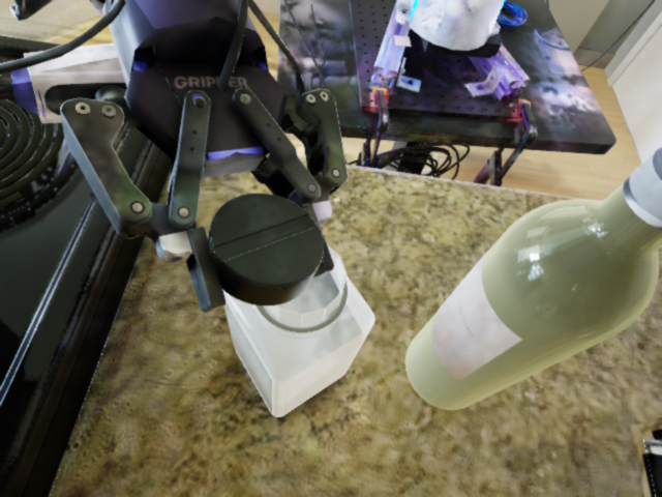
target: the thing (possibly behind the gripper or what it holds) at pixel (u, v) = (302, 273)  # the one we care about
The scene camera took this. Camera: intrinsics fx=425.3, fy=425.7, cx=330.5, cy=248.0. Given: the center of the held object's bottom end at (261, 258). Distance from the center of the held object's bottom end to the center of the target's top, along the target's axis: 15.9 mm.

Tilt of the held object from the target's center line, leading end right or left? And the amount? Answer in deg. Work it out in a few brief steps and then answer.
Leading end at (261, 258)
10 mm back along its center line: (265, 246)
If it were straight, that would be at (261, 248)
The difference has a component of 4.3 px right
At about 2.06 px/mm, that's 4.3 / 2.06 = 2.1 mm
Its upper end leans asin(2.1 / 10) = 12° that way, so its leading end points left
Answer: left, 12°

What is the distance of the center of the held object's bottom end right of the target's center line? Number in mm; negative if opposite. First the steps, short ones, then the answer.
Leading end at (261, 258), target at (302, 273)
Gap along the axis ≈ 15.9 mm
Pushed straight on, it lands at (262, 272)
Its miss has a component of 40.4 px left
Scale that way ≈ 1.85 px/mm
Offset = 40.4 / 1.85 = 21.8 mm
Answer: -21.8

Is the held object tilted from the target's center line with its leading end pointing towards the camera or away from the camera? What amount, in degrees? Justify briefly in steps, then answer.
Leading end at (261, 258)
10 mm back along its center line: (265, 246)
If it were straight, that would be at (261, 248)
The difference has a component of 2.0 px away from the camera
At about 1.75 px/mm, that's 2.0 / 1.75 = 1.1 mm
Its upper end leans asin(1.1 / 10) = 6° that way, so its leading end points towards the camera
Answer: towards, 6°

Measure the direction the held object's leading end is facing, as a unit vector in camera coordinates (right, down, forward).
[-0.32, 0.58, 0.75]

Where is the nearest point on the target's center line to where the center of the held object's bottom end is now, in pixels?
(304, 259)

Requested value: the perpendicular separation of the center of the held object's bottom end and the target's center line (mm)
21.9 mm
